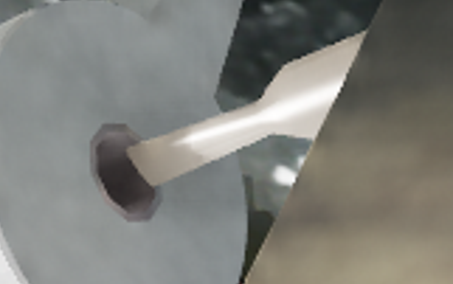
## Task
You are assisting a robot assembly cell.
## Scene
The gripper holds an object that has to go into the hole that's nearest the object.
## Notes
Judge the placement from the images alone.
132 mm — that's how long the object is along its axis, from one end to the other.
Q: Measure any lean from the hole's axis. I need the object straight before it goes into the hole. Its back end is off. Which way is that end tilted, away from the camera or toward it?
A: Away from the camera.
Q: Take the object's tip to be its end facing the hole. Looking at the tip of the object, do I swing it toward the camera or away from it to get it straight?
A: Away
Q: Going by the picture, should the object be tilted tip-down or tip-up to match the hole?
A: tip-up
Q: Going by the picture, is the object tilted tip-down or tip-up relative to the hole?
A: tip-down
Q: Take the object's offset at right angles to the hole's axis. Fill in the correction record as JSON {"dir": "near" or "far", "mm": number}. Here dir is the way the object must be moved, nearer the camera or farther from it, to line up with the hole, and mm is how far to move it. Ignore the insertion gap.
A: {"dir": "far", "mm": 1.5}
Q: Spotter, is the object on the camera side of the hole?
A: Yes
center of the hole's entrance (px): (126,171)
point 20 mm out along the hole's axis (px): (255,125)
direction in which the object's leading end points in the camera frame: [-0.78, 0.37, 0.51]
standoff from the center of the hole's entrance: 3.5 mm
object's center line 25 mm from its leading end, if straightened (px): (309,107)
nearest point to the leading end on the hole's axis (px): (147,164)
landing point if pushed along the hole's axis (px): (118,175)
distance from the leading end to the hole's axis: 1.5 mm
